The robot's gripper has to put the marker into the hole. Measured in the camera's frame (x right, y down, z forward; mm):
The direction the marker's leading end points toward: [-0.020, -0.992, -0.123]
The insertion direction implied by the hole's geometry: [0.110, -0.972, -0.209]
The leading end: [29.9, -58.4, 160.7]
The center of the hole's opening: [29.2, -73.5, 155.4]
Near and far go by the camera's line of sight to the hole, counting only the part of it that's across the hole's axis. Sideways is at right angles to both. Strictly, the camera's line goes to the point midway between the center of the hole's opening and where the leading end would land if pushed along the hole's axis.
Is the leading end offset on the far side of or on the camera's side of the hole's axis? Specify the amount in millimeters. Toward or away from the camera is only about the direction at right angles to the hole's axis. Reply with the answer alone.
2 mm to the far side

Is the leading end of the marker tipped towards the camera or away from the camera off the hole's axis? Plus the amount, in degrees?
4 deg away

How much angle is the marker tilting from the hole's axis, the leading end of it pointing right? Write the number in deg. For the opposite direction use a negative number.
-8

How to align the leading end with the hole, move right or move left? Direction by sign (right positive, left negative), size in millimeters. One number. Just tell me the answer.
-2
